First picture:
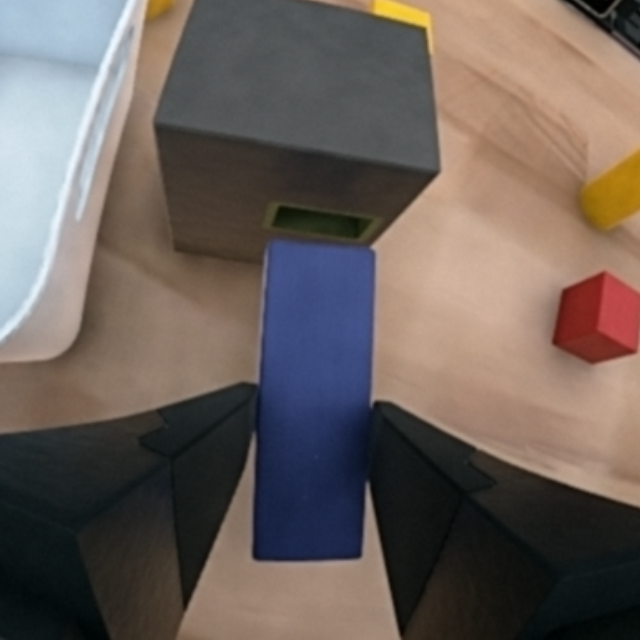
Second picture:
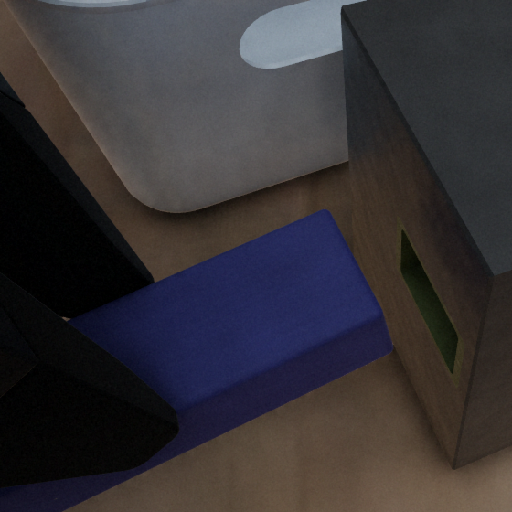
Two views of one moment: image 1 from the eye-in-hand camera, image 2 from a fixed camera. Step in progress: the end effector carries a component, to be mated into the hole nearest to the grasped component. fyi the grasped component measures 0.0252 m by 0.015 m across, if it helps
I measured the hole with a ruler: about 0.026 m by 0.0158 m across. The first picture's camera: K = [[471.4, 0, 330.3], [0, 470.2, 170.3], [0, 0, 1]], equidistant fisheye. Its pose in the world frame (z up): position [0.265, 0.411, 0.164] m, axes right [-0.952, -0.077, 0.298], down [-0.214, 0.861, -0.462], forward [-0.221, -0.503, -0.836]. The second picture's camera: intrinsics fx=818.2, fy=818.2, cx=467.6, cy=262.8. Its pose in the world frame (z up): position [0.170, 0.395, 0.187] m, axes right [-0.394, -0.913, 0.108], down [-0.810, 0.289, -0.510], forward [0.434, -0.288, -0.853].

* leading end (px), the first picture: [318, 249]
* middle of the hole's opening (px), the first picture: [320, 223]
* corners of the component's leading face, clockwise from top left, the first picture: [269, 238], [377, 247], [361, 258], [265, 250]
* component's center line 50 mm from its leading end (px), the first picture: [308, 454]
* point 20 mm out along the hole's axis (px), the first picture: [316, 293]
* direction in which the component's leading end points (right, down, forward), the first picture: [0.05, -0.93, 0.37]
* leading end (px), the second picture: [361, 278]
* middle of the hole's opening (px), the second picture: [427, 301]
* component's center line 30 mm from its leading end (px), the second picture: [201, 352]
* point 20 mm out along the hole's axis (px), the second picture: [328, 336]
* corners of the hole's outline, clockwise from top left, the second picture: [401, 226], [458, 336], [452, 376], [400, 271]
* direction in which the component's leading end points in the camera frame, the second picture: [0.89, -0.42, 0.20]
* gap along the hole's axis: 12.2 mm
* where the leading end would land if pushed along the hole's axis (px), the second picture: [424, 257]
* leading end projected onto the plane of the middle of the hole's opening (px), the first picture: [321, 204]
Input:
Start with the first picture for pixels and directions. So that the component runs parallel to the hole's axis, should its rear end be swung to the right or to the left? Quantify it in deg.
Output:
left, 1 deg
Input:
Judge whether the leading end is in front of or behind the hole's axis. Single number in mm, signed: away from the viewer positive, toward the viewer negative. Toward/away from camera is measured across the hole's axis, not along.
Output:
-12.1
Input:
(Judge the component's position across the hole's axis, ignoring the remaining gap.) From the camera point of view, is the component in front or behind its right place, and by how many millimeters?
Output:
In front, 12.1 mm
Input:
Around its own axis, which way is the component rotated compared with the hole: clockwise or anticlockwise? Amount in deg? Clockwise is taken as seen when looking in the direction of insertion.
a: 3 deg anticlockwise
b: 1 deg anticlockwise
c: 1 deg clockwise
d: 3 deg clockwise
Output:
a
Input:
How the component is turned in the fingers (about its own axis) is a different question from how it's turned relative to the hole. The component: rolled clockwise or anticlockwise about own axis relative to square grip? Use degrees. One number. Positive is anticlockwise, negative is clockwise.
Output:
-9
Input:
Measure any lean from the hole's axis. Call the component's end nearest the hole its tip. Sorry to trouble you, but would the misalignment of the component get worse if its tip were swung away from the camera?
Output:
No
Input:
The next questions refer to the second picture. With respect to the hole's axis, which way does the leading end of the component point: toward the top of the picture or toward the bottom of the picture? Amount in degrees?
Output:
up, 6 deg
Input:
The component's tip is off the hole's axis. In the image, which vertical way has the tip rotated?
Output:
Up
